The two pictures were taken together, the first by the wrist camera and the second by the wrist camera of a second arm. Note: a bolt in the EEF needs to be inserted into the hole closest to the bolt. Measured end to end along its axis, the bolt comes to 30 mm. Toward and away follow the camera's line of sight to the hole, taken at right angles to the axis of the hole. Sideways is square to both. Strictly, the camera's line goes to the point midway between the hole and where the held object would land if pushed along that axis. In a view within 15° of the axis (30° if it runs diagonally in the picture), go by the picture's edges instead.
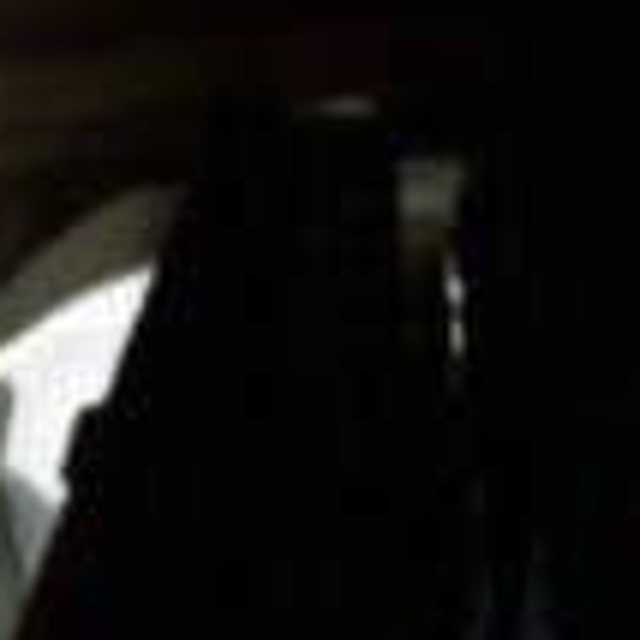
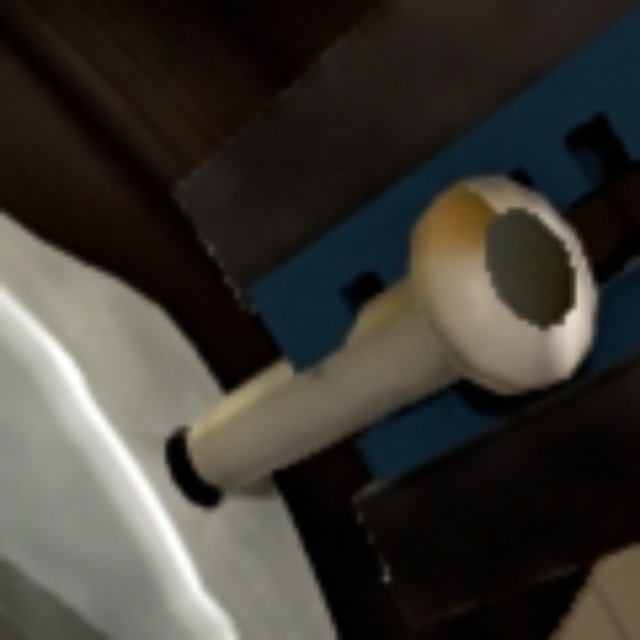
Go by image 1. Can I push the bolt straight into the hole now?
Not yet. Tilt the bolt's tail end 4.3° to the left and 17.4° toward the viewer, pivoting on its leading end. Then guide it straight in.
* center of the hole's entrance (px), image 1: [419, 244]
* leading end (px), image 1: [416, 261]
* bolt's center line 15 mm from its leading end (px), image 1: [424, 477]
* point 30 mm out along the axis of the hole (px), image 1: [397, 607]
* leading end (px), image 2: [218, 451]
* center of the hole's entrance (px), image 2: [200, 467]
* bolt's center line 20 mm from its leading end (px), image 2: [398, 347]
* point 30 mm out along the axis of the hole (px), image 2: [590, 177]
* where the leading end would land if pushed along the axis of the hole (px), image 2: [199, 465]
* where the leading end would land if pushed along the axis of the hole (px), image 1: [417, 243]
